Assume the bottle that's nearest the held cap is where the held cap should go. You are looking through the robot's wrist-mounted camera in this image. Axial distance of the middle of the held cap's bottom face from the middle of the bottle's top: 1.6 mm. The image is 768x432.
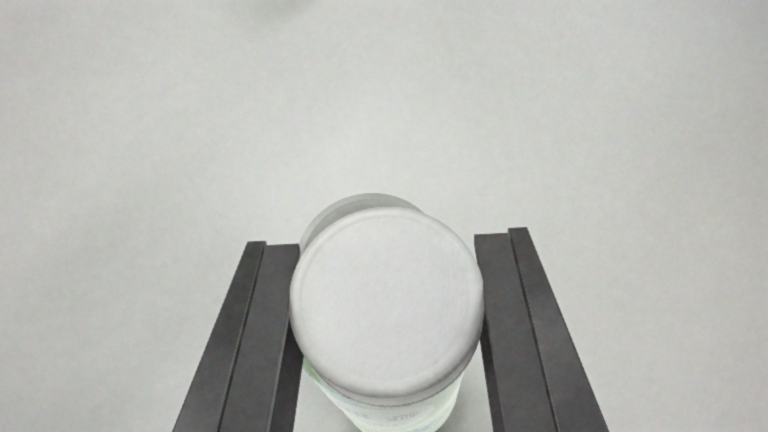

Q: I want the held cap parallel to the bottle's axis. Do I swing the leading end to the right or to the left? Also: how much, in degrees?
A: left, 1°
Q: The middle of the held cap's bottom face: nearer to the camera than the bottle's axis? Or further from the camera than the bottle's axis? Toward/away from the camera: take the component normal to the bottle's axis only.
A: nearer
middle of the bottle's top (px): (369, 261)
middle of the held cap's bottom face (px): (389, 311)
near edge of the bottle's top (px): (385, 335)
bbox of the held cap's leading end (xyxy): [297, 225, 482, 406]
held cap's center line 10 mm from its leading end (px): (386, 299)
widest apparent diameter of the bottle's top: 152 px
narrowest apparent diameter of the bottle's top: 142 px
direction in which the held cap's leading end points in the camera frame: [0.07, 0.39, 0.92]
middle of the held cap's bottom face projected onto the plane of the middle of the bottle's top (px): (389, 313)
